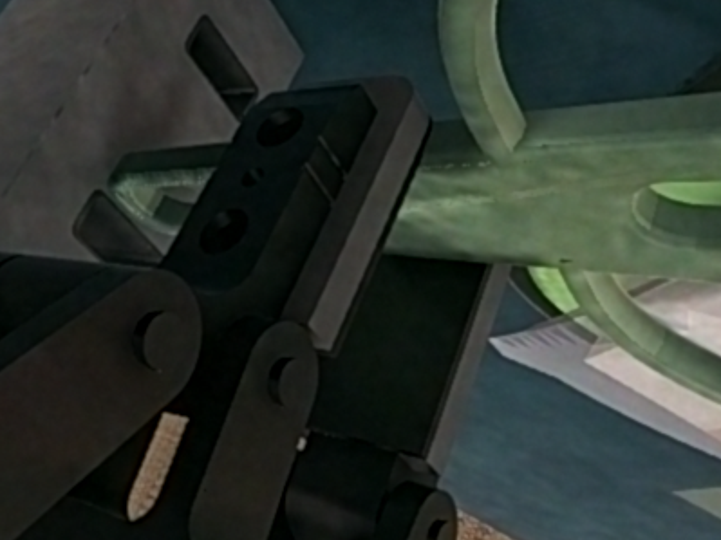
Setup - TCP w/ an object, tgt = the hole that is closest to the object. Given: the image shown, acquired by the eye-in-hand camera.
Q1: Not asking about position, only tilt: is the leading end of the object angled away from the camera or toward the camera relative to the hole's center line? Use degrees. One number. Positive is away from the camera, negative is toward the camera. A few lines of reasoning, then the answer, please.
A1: If it were straight, the object would be seen about 43° from end-on
It's seen about 42° from end-on
Its back end leans 43 - 42 = 1° toward the camera, so its leading end points away from the camera
So: 1
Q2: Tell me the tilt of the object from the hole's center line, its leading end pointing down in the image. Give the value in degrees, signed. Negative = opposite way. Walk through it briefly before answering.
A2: Leading end at (124, 191)
50 mm back along its center line: (345, 198)
If it were straight, that would be at (347, 204)
The difference has a component of 5.9 px up in the image
At about 6.59 px/mm, that's 5.9 / 6.59 = 0.9 mm
Its back end leans asin(0.9 / 50) = 1° that way, so its leading end points down in the image
So: 1
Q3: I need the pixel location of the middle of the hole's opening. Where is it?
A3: (121, 247)
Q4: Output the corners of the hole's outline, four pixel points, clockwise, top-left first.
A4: (100, 192), (164, 259), (142, 299), (74, 233)
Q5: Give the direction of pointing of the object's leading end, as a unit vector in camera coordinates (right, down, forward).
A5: [-0.70, -0.01, 0.71]
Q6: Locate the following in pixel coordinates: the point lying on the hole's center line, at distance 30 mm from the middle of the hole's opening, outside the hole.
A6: (242, 261)
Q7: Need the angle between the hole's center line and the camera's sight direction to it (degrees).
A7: 43°
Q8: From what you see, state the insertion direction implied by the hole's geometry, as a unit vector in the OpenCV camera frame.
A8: [-0.71, -0.03, 0.70]
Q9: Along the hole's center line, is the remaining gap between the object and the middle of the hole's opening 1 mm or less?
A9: Yes
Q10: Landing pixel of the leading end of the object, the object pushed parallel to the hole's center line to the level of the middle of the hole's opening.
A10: (123, 191)
